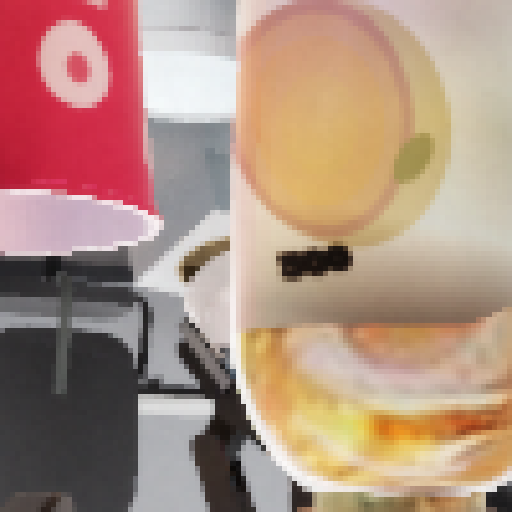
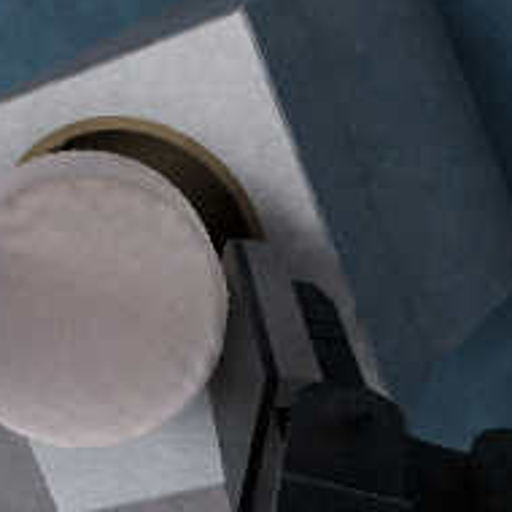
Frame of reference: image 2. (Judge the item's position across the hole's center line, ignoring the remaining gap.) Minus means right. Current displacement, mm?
3 mm

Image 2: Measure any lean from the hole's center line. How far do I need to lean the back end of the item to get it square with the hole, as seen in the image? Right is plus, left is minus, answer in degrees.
-23°

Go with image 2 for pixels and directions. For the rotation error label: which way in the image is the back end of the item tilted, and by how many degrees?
Right, 23°

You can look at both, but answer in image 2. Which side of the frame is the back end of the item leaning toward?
Right
